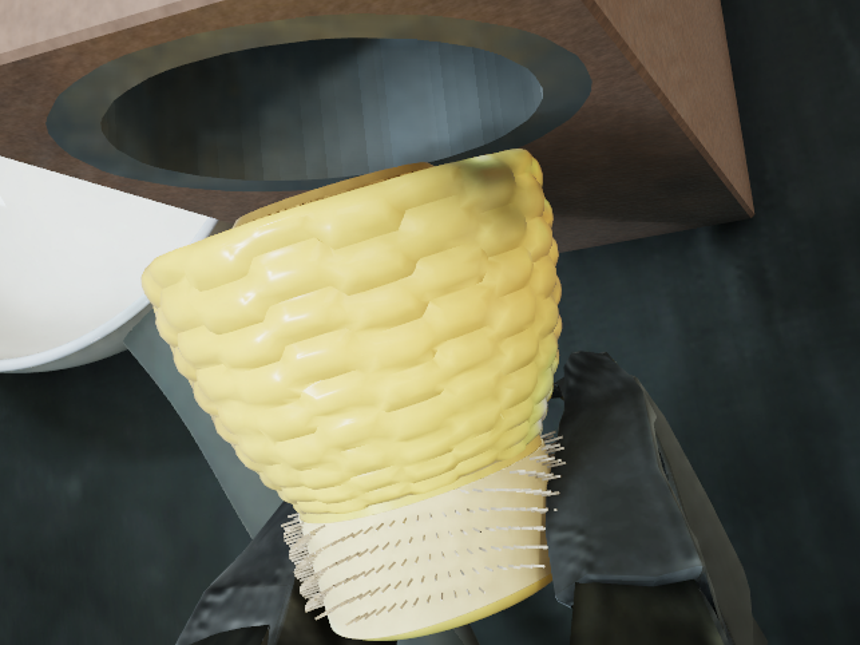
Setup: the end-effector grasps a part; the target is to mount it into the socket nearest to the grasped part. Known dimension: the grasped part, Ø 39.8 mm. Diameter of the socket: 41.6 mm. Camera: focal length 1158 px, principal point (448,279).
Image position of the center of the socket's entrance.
(327,121)
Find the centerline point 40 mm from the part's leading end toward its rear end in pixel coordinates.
(454,583)
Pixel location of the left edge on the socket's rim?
(104,140)
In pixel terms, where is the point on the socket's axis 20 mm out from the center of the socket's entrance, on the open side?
(347,327)
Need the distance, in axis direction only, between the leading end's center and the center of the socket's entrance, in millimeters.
6 mm
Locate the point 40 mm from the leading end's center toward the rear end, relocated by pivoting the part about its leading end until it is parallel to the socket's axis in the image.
(374,616)
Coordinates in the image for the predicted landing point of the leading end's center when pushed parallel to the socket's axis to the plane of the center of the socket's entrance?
(326,129)
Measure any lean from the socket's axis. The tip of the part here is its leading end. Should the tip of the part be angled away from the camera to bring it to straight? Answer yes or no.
yes
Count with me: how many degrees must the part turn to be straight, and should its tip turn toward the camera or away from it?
10 degrees, away from the camera.
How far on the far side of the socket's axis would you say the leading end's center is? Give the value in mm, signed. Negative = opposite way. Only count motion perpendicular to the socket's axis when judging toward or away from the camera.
3
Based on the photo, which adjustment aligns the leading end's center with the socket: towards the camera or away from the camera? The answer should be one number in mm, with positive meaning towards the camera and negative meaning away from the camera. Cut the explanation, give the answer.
3
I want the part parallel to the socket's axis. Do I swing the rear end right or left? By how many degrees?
Left, 12°
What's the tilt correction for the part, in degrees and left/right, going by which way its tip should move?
12° right
